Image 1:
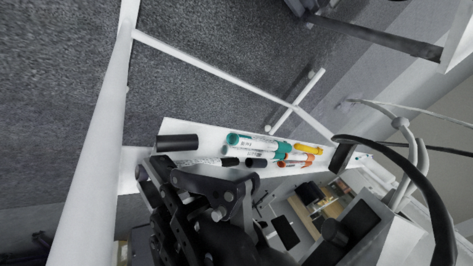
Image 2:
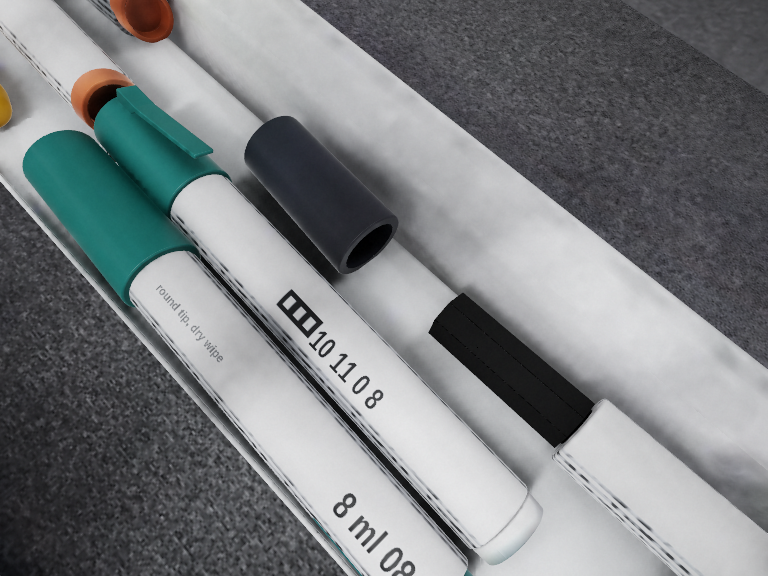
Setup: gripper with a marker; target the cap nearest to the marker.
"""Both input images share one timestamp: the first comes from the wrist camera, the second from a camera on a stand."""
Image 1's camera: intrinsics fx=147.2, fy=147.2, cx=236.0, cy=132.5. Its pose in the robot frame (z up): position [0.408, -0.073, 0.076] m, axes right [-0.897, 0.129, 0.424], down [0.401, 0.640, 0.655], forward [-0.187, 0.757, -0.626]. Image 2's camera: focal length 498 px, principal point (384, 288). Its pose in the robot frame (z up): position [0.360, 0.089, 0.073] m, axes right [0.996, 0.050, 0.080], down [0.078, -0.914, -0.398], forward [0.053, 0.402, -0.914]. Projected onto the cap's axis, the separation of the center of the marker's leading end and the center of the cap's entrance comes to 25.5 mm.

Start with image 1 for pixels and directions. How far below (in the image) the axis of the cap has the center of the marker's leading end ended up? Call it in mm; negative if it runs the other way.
+0.5
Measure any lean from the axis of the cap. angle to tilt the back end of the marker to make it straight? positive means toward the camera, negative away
-3°
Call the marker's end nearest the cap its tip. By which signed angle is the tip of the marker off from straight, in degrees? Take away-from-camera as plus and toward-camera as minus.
+3°
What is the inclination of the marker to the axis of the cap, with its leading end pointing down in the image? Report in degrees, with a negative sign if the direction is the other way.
-7
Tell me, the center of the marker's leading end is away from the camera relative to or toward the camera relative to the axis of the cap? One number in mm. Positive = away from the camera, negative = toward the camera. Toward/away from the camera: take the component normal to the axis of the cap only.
+5.0
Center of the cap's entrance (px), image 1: (249, 162)
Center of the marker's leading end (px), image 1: (236, 161)
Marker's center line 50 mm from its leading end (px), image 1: (211, 164)
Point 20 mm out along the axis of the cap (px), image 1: (241, 161)
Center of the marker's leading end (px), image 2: (447, 313)
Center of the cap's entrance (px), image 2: (368, 245)
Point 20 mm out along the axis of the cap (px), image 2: (422, 302)
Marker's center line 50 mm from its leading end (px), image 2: (622, 467)
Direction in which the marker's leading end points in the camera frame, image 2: [-0.69, -0.63, 0.35]
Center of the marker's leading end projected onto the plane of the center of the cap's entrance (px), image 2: (379, 242)
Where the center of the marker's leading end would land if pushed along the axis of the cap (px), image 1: (247, 162)
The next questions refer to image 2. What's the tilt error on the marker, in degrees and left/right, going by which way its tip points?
5° left
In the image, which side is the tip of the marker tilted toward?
Left
